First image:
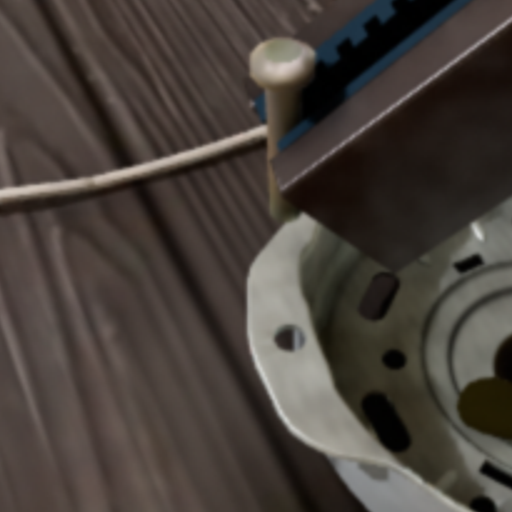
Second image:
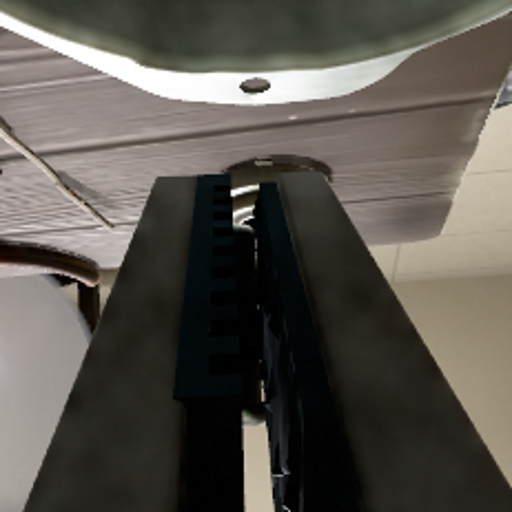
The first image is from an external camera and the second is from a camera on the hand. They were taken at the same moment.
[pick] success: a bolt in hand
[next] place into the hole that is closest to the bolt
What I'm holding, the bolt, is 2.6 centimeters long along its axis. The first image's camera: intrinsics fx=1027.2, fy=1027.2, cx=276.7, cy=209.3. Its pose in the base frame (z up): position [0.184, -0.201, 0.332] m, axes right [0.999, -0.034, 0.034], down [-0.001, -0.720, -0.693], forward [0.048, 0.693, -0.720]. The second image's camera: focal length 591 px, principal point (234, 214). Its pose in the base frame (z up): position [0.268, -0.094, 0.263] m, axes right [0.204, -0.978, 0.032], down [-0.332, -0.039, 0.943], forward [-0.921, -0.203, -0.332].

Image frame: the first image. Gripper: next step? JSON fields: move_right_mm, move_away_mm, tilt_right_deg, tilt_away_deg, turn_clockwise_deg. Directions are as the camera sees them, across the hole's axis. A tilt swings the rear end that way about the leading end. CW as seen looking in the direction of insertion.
{"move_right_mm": 1.5, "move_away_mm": -2.8, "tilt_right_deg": 3, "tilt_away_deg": 1, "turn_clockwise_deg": 0}
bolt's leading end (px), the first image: (286, 214)
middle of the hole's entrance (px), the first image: (290, 337)
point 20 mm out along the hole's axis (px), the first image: (296, 242)
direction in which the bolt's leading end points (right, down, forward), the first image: [0.02, 0.68, 0.73]
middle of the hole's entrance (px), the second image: (255, 86)
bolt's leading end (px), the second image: (239, 227)
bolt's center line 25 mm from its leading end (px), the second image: (246, 416)
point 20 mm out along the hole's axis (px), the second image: (261, 210)
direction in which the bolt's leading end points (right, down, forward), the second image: [-0.03, -0.96, 0.28]
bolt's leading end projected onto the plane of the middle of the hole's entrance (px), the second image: (234, 88)
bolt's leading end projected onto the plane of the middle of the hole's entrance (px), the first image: (280, 321)
